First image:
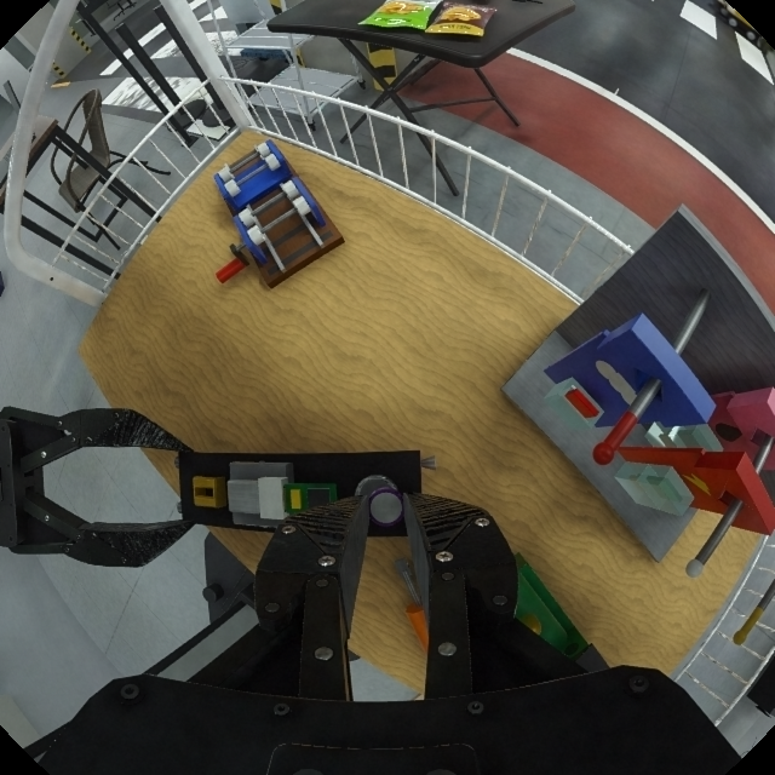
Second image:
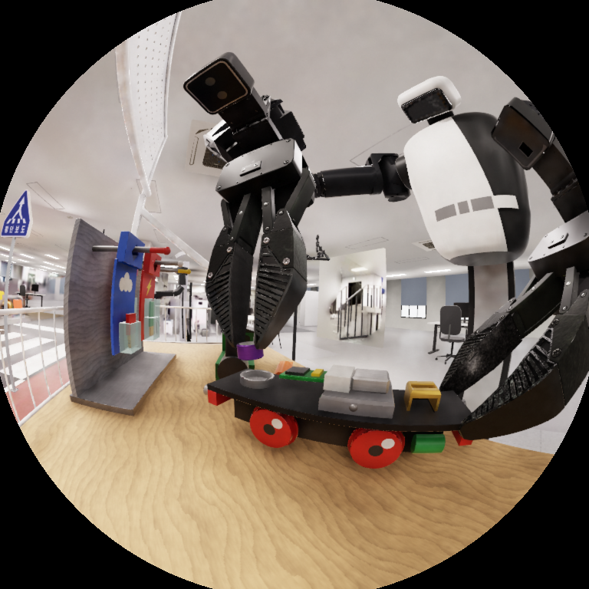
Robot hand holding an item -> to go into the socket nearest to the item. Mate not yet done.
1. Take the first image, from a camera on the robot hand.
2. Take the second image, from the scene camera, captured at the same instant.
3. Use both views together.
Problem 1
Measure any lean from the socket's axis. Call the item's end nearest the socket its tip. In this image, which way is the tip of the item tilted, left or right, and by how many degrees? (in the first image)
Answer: Left, 6.2 degrees
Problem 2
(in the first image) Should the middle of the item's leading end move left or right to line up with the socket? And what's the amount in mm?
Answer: 6.7 mm left
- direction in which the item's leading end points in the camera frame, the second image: [0.08, 1.00, -0.05]
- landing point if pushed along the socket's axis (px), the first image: (388, 501)
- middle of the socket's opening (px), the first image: (376, 497)
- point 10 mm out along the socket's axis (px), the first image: (373, 500)
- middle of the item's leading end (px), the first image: (386, 504)
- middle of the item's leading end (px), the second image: (250, 357)
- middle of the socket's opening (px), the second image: (257, 374)
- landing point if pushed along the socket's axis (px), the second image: (250, 372)
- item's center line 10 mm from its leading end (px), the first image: (386, 507)
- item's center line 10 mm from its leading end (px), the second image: (249, 343)
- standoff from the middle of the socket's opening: 10.8 mm
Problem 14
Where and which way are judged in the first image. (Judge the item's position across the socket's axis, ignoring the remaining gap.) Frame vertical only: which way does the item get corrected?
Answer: Toward the top
